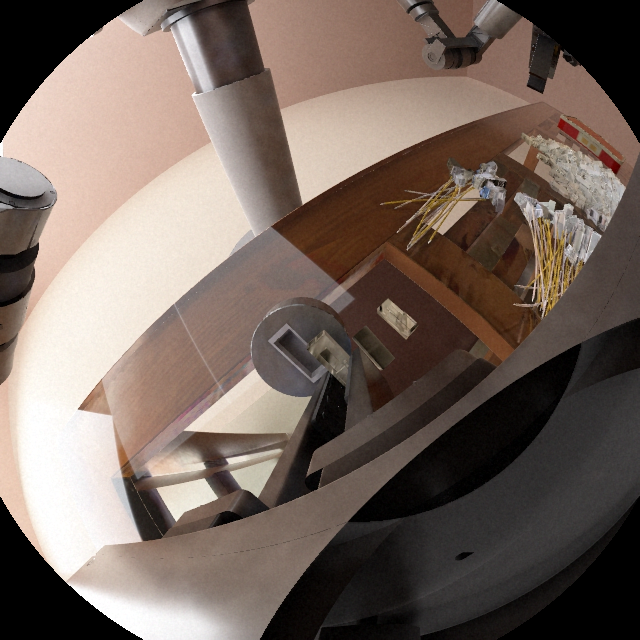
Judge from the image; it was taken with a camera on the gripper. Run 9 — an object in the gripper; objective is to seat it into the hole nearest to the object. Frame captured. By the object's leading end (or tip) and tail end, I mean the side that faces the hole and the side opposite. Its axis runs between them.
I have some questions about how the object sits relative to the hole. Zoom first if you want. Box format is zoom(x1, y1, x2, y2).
zoom(210, 240, 420, 450)
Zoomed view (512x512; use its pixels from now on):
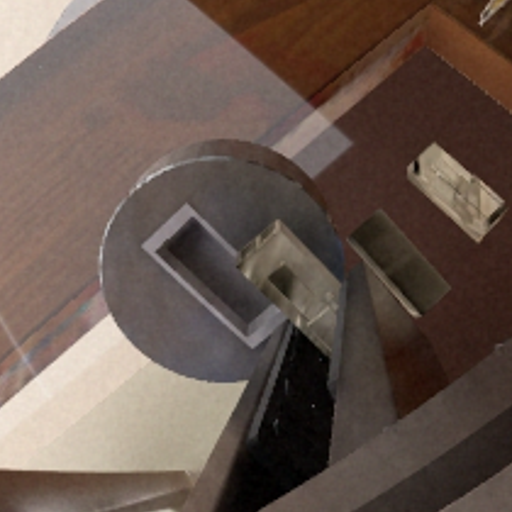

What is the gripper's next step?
Shift the object 17.7 mm left and 3.9 mm farther from the camera. Then slide it straight in.

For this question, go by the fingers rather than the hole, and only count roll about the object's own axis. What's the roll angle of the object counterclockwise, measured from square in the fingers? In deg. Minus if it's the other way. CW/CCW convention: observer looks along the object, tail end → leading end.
1

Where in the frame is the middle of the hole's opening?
[220, 279]

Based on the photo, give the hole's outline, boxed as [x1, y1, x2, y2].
[154, 216, 285, 338]

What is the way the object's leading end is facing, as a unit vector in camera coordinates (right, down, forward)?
[0.00, -0.28, 0.96]

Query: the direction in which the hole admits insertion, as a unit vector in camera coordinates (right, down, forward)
[-0.01, -0.27, 0.96]

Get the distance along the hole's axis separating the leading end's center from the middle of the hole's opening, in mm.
10.8

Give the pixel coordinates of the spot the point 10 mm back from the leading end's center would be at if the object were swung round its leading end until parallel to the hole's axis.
[308, 305]

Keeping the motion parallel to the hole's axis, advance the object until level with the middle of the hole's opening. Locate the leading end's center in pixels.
[301, 262]

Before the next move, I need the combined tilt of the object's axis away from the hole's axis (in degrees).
1
